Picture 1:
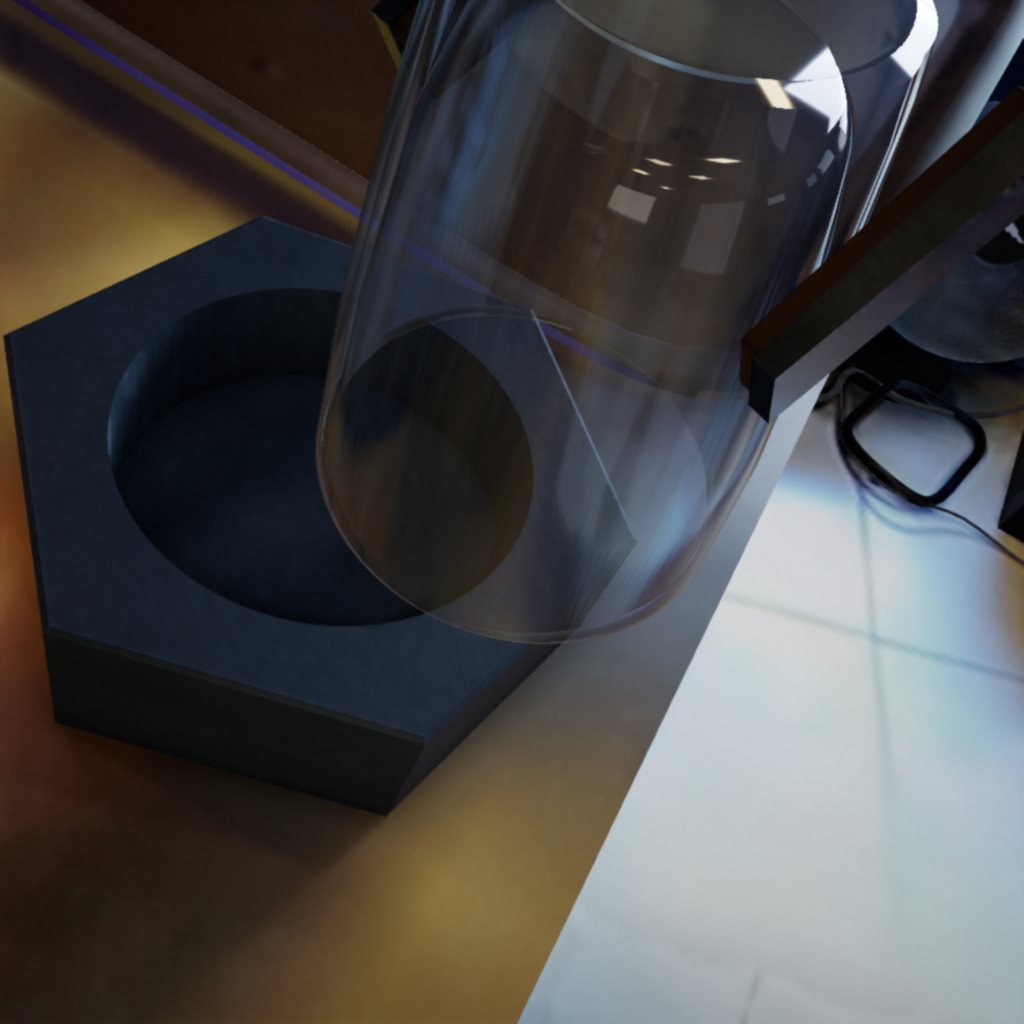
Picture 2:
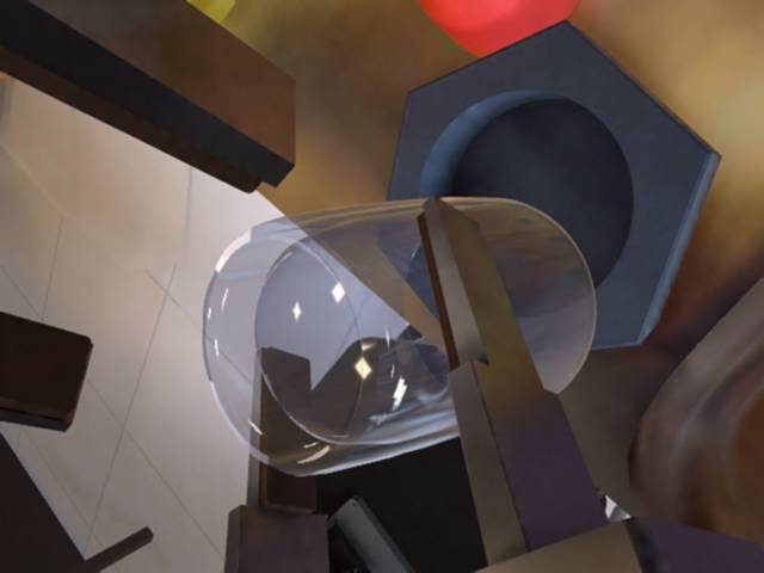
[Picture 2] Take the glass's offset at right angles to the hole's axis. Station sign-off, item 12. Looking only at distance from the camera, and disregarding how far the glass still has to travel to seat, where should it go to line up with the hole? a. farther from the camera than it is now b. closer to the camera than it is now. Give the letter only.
b
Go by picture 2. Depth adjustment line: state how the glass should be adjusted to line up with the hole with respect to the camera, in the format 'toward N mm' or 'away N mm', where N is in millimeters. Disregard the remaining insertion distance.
toward 16.5 mm
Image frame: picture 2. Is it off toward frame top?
No
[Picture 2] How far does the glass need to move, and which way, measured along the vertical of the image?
31.8 mm toward the top
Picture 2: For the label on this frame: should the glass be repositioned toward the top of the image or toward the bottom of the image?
Top
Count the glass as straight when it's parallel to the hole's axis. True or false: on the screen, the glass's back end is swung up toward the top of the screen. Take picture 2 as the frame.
True
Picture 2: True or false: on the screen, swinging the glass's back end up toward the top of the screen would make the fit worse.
True
